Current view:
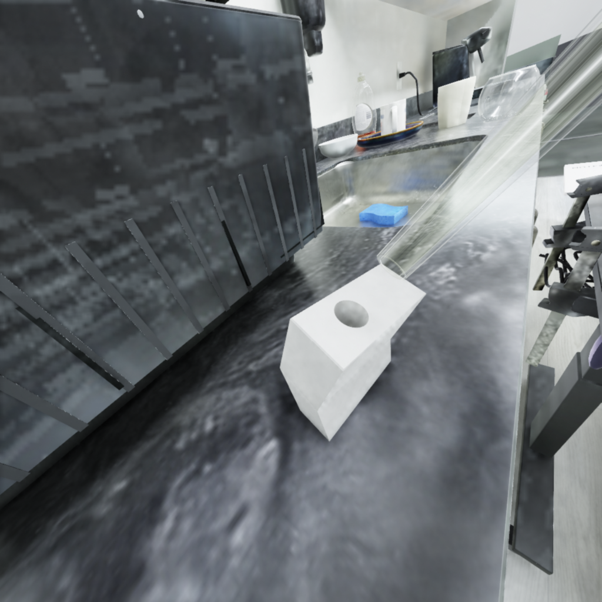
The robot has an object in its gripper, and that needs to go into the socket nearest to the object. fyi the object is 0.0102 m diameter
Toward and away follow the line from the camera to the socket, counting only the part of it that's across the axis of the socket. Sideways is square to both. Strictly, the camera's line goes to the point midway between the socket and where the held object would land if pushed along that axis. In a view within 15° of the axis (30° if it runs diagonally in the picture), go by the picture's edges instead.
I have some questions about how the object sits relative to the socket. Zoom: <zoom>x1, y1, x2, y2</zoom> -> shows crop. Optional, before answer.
<zoom>260, 140, 510, 390</zoom>
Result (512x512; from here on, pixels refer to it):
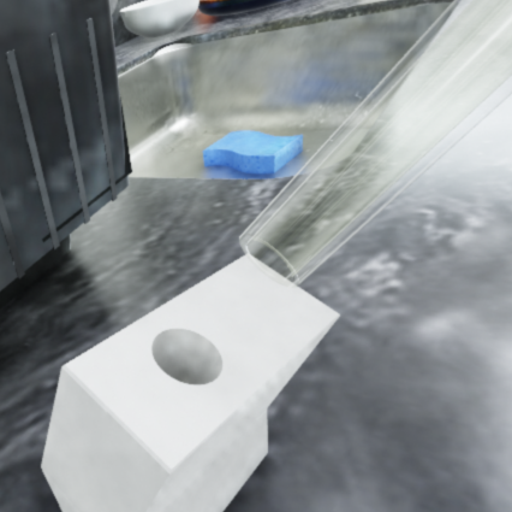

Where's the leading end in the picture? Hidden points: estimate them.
(268,260)

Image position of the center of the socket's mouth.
(187,355)

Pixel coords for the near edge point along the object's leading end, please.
(263,275)

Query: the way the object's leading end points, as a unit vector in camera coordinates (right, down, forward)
[-0.47, 0.62, 0.63]

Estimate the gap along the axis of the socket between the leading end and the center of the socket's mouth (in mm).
22.5 mm

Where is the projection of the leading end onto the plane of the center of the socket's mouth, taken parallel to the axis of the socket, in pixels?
(210,363)

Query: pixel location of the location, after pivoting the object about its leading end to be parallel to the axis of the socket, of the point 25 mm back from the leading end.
(380,62)

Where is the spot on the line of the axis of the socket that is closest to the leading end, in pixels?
(239,250)

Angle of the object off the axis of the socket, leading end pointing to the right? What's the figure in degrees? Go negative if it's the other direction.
-16

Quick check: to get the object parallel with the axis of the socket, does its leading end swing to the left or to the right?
right

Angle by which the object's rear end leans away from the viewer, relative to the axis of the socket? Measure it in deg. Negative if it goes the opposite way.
10

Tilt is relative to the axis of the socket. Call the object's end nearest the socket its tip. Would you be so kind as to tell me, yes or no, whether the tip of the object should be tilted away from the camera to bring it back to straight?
Yes

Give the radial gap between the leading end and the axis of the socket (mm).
4.1 mm
